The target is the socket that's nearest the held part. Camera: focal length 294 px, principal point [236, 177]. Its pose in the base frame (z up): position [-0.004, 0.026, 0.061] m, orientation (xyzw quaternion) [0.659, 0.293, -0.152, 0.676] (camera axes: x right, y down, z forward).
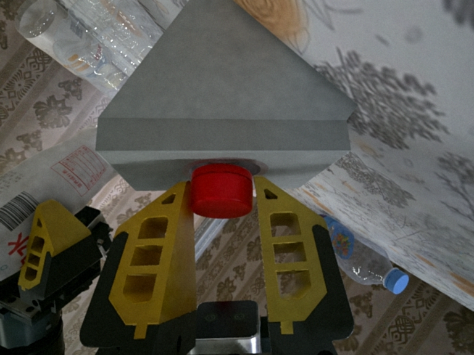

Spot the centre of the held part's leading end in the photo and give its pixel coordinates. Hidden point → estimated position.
[221, 177]
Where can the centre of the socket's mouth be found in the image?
[224, 171]
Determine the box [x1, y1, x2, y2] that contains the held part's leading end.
[191, 163, 252, 189]
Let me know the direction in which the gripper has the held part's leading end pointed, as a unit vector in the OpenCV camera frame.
[0.00, -0.91, 0.42]
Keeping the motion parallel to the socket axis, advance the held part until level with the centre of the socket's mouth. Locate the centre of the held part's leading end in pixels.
[221, 171]
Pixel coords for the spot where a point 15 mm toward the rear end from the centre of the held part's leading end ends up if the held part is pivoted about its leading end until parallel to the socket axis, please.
[222, 208]
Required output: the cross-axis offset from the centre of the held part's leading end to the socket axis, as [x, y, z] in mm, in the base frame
[1.1, 0.5, -1.0]
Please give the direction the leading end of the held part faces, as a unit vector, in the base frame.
[-0.45, -0.49, -0.75]
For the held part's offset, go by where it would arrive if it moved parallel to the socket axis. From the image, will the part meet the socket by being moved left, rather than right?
No
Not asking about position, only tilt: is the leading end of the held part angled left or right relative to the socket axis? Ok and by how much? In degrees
right, 3°
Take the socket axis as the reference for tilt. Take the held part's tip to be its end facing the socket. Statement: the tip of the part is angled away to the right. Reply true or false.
true
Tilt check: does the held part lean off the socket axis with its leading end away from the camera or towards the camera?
away
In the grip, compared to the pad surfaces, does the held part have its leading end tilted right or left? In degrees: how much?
right, 2°
